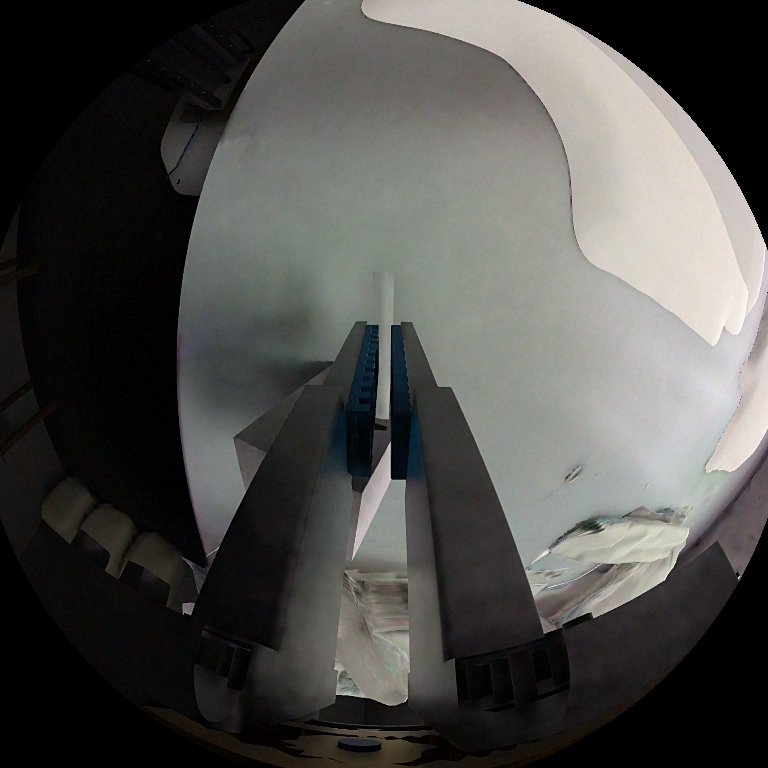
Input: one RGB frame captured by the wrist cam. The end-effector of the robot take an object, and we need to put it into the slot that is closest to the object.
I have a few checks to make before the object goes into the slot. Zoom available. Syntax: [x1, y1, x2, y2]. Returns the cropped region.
[320, 330, 450, 460]
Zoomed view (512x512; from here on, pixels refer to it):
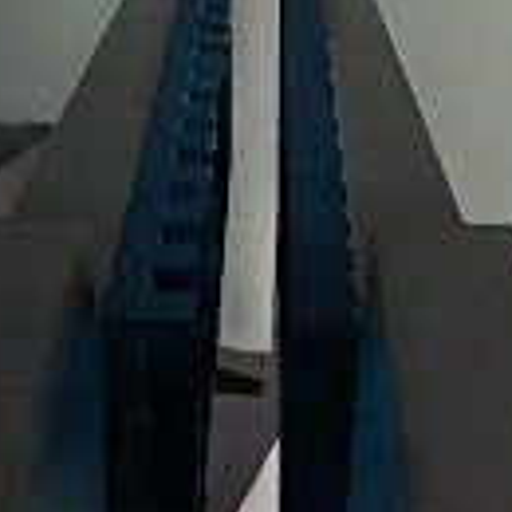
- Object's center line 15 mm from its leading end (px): [244, 181]
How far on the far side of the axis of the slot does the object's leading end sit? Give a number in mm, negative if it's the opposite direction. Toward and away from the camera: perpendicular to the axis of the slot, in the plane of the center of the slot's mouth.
2
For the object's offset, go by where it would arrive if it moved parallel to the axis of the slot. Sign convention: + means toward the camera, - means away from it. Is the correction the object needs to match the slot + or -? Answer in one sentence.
The correction is +.
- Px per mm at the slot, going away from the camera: 6.6
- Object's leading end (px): [243, 348]
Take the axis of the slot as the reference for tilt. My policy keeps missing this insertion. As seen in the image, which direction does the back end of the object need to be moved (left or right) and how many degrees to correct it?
Right, 9 degrees
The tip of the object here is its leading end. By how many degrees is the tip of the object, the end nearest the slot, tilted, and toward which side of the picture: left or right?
9° to the right
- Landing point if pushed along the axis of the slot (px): [239, 372]
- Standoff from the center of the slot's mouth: 3 mm
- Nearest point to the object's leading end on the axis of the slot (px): [219, 355]
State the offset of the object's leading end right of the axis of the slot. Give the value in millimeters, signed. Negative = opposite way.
2
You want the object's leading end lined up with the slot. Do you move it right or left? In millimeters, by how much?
2 mm left
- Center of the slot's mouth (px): [215, 379]
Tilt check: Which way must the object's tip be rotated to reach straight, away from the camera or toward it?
The tip must be rotated 10° away from the camera.
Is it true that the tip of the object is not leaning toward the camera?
No
